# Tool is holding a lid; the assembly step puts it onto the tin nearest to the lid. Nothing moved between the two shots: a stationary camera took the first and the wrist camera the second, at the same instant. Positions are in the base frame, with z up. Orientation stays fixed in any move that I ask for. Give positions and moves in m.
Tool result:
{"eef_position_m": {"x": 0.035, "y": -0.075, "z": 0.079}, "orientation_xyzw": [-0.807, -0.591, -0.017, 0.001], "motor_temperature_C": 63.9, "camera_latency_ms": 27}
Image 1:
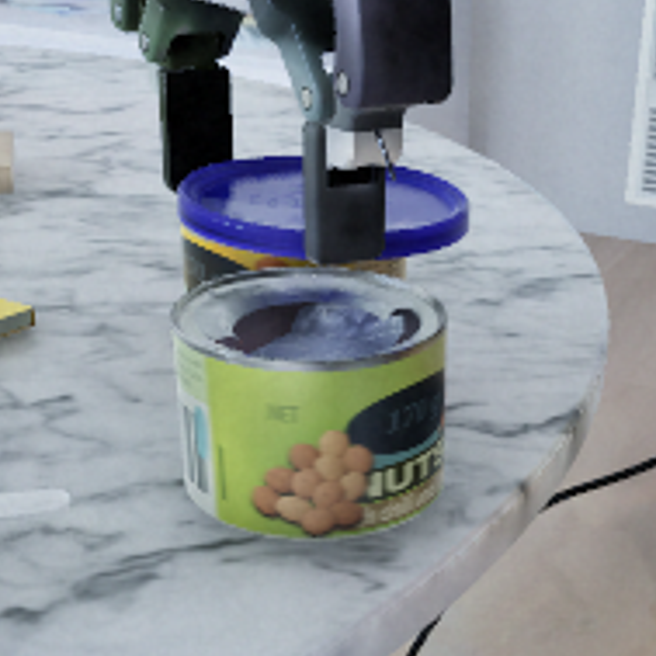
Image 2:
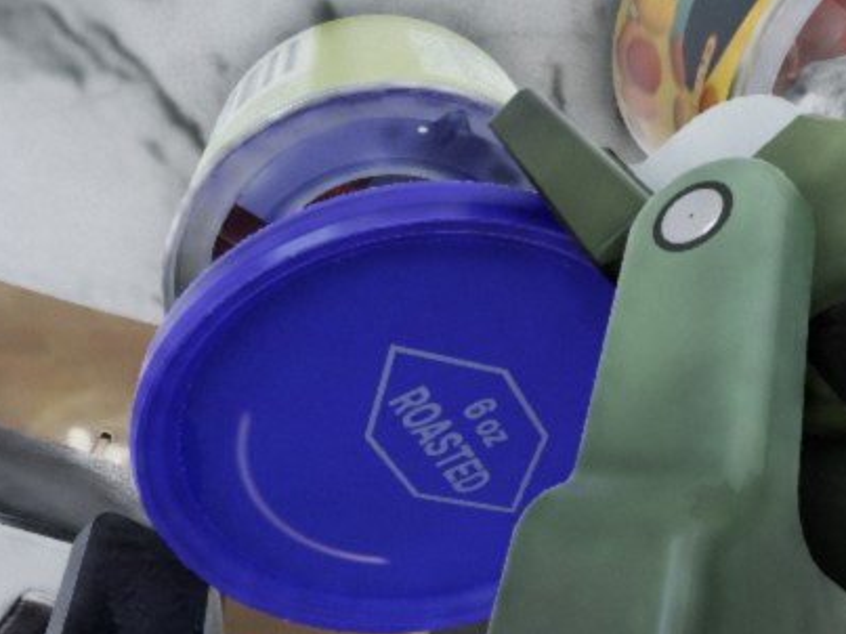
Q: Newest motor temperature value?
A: 63.9 C

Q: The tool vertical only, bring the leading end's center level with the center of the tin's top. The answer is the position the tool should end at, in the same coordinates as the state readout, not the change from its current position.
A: {"x": 0.035, "y": -0.075, "z": 0.049}
